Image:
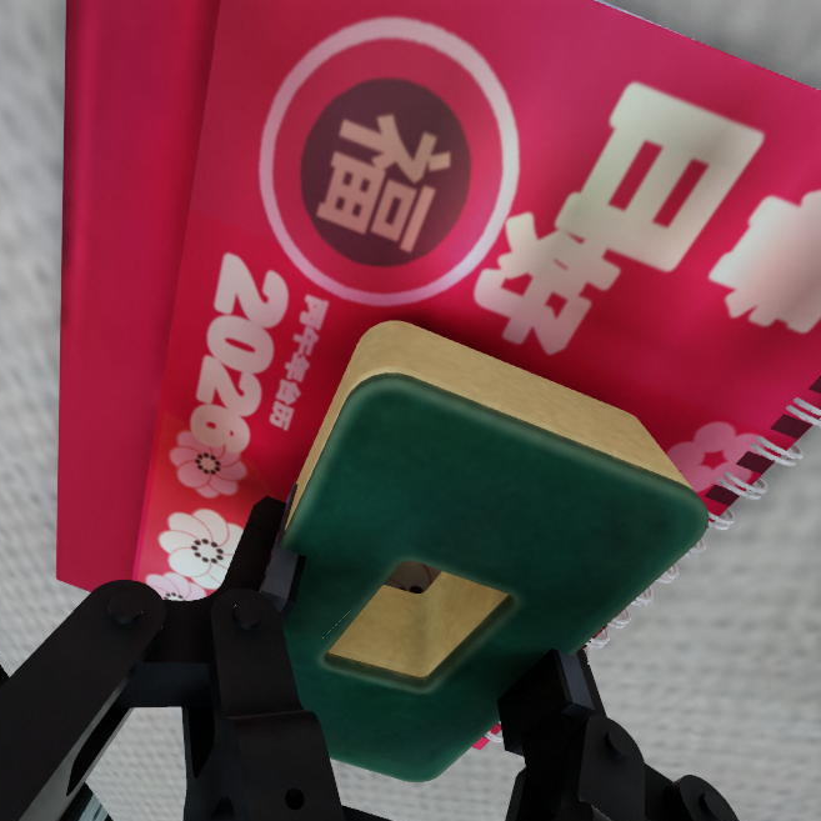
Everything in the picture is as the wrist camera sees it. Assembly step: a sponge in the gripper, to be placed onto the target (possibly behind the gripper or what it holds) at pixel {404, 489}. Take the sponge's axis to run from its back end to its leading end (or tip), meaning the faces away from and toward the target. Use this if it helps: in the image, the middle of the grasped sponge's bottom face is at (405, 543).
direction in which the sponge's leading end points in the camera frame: [0.10, -0.56, 0.82]
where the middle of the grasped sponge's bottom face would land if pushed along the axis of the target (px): (409, 518)
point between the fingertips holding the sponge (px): (409, 565)
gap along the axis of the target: 11.3 mm
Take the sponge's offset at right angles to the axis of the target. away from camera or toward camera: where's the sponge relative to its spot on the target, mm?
away from camera, 9.9 mm
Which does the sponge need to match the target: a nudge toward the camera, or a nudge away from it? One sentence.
It needs a nudge toward the camera.
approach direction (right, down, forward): [0.20, -0.55, 0.81]
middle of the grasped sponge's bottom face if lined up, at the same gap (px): (400, 513)
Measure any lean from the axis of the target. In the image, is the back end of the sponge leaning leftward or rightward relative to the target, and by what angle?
Rightward, 5.6°
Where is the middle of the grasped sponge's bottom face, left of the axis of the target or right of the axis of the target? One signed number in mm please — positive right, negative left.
2.8
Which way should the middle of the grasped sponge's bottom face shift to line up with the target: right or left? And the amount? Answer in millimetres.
2.8 mm left
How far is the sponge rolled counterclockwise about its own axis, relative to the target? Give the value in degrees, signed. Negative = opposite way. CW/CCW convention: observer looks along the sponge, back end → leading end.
-3.7
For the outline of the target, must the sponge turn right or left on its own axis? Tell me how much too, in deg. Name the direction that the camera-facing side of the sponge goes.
3.7° left
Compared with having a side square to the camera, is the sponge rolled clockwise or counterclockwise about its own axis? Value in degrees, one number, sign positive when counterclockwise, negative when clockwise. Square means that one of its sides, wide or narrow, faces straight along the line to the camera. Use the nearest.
-26.1
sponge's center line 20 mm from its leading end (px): (406, 597)
